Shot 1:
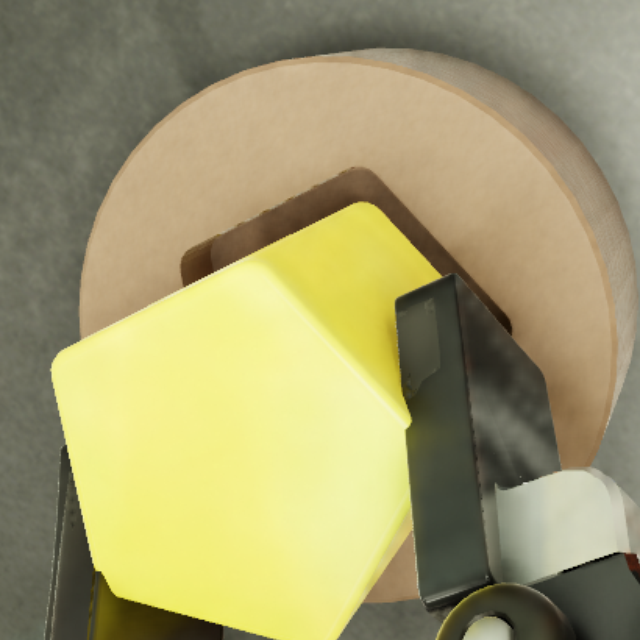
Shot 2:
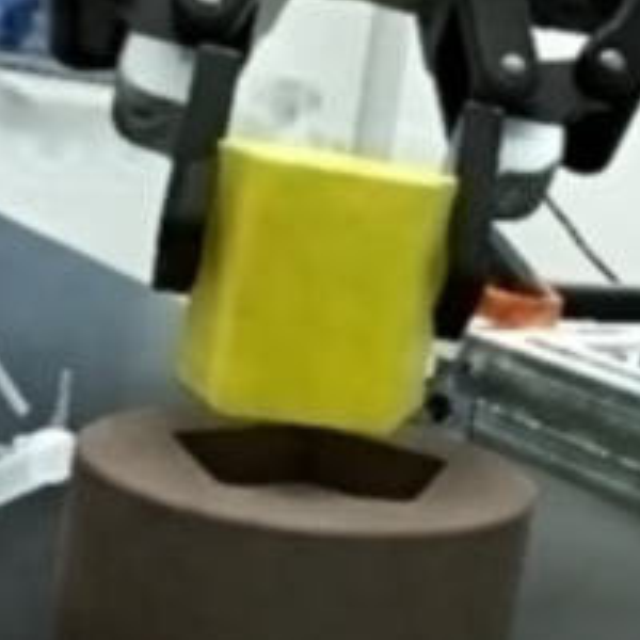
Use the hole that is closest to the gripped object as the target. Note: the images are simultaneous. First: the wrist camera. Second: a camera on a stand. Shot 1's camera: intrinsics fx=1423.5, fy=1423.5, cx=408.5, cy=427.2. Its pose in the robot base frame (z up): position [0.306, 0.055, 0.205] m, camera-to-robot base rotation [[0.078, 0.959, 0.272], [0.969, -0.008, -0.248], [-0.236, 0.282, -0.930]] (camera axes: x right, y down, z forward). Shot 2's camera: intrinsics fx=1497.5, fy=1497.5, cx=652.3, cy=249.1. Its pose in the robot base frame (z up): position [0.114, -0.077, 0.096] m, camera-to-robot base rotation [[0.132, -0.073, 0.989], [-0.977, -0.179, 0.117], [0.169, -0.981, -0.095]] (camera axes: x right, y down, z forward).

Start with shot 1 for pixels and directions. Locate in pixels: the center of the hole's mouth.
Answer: (335, 345)
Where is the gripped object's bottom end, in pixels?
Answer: (344, 367)
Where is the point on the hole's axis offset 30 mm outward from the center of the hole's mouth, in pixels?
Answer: (259, 407)
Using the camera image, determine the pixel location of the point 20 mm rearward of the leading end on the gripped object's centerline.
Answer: (292, 412)
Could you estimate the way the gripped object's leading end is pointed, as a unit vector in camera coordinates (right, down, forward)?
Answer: [0.25, -0.29, 0.92]
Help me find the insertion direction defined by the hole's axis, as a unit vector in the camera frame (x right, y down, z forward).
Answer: [0.24, -0.28, 0.93]
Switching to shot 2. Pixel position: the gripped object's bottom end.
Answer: (301, 399)
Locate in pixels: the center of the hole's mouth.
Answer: (314, 458)
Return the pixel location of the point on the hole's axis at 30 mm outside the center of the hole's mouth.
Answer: (341, 278)
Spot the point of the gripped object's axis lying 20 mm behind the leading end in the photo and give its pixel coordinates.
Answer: (322, 279)
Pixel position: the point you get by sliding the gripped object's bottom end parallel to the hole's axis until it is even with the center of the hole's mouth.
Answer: (293, 453)
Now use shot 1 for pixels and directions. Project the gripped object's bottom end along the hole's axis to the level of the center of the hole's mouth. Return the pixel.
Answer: (363, 350)
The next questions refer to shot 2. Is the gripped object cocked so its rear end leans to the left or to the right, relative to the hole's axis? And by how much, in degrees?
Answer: right, 1°
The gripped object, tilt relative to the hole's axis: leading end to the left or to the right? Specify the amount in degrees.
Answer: left, 1°
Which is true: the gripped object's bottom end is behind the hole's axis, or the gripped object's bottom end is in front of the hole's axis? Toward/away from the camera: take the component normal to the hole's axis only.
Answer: behind
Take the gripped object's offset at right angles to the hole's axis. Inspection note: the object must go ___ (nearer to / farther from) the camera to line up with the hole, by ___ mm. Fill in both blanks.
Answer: Nearer to, 1.9 mm
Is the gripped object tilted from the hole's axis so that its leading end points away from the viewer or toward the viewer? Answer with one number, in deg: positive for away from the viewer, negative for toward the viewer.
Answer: 0
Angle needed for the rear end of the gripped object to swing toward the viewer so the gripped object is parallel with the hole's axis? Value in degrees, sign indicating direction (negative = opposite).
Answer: 0
